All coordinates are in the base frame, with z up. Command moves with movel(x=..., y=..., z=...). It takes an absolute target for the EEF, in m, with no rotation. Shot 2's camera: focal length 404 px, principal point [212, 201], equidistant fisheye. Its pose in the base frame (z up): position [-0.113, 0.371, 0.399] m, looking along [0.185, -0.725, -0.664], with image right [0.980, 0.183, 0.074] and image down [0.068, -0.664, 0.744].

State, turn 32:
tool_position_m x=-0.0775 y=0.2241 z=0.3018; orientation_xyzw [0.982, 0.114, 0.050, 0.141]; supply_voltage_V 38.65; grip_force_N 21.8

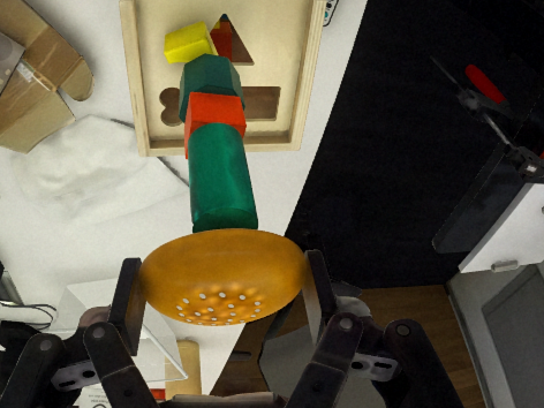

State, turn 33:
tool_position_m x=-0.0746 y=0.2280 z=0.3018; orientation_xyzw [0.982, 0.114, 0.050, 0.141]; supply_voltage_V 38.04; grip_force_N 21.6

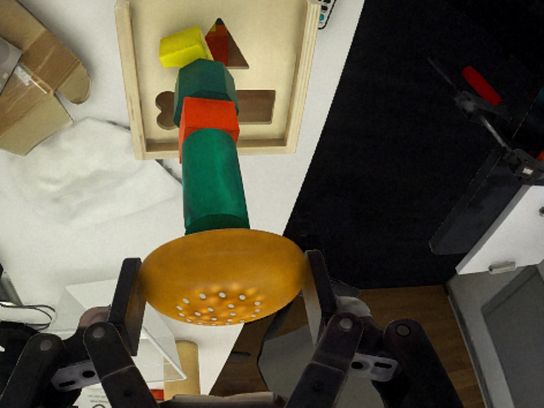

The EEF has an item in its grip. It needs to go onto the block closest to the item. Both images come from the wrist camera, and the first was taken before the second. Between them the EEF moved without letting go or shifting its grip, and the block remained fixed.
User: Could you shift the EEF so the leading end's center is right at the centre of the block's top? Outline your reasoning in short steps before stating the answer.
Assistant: Now at x=-0.0746 y=0.2280 z=0.3018
Move by x=-0.0002 y=-0.0002 z=-0.0202
x: -0.0746 - 0.0002 = -0.0748
y: 0.2280 - 0.0002 = 0.2278
z: 0.3018 - 0.0202 = 0.2816
=> movel(x=-0.0748, y=0.2278, z=0.2816)
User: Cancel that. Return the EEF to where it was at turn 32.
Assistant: movel(x=-0.0775, y=0.2241, z=0.3018)
